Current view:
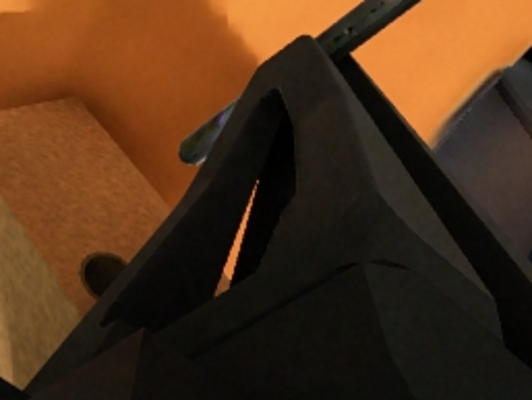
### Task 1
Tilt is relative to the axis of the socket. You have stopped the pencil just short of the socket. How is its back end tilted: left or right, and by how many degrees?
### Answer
Right, 21°
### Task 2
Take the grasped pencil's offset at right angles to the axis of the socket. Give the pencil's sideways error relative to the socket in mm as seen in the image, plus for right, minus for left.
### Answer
+2 mm
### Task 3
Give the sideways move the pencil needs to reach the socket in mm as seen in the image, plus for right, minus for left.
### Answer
-2 mm
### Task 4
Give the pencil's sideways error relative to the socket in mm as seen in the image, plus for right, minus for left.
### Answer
+2 mm
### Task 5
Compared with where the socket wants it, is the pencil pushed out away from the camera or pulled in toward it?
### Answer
Pushed out
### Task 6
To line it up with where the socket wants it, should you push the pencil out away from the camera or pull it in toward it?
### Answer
Pull in
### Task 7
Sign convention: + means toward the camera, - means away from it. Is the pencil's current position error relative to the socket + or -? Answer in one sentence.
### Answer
The error is -.
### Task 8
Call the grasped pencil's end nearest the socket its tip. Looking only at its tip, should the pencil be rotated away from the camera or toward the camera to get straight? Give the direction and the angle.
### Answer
Toward the camera, 5°
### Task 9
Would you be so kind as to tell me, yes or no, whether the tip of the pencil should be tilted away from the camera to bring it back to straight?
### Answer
No
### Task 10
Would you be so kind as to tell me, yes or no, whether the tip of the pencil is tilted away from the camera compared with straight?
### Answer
Yes
